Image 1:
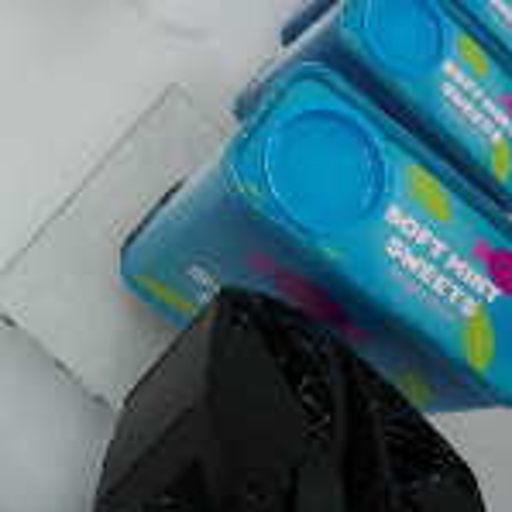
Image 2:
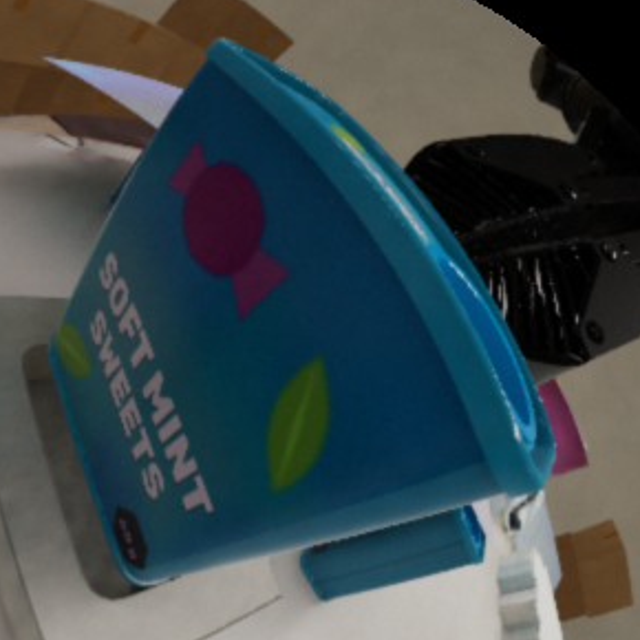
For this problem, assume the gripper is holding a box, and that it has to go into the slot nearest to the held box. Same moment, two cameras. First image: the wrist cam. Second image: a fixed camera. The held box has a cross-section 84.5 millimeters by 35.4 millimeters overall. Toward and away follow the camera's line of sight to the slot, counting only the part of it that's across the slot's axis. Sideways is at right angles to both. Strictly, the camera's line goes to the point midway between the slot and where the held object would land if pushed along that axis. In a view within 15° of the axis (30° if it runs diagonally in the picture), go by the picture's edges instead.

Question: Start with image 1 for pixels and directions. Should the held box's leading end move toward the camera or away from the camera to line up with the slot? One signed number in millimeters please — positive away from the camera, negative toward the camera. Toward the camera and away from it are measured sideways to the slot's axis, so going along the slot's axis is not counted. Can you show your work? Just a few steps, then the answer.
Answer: Image 1: leading end at (252, 313), slot at (254, 305)
Image 2: leading end at (130, 442), slot at (105, 453)
Let g be the gap along the axis, d the offset away from image 1's camera, and s the offset downward in image 1
s ≈ 2.3 mm
In image 1 it looks -0.8 mm out along the axis: 0.32 g + 0.95 d - 0.01 s = -0.8
In image 2 it looks 7.8 mm out along the axis: 0.59 g - 0.13 d + 0.8 s = 7.8
Solving: g = 9.2 mm, d = -3.9 mm
Answer: 3.9

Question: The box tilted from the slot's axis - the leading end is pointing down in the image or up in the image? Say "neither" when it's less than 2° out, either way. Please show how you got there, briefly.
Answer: Leading end at (252, 313)
50 mm back along its center line: (321, 283)
If it were straight, that would be at (317, 309)
The difference has a component of 25.6 px up in the image
At about 3.98 px/mm, that's 25.6 / 3.98 = 6.4 mm
Its rear end leans asin(6.4 / 50) = 7° that way, so its leading end points down in the image
Answer: down

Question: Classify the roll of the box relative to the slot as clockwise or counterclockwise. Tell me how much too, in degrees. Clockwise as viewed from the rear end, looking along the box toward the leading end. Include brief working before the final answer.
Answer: Across its leading end, its midline runs from (143, 227) to (356, 392)
Matched to the slot, that would run from (146, 224) to (354, 395)
So it's rolled about 2° counterclockwise
Answer: 2° counterclockwise
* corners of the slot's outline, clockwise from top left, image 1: (188, 166), (388, 342), (318, 438), (106, 261)
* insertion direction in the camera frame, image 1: [-0.28, 0.24, 0.93]
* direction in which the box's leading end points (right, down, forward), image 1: [-0.31, 0.37, 0.88]
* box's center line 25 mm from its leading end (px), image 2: (167, 405)
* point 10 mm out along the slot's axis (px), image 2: (118, 439)
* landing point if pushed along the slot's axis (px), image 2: (118, 455)
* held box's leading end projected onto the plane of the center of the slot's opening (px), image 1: (243, 313)
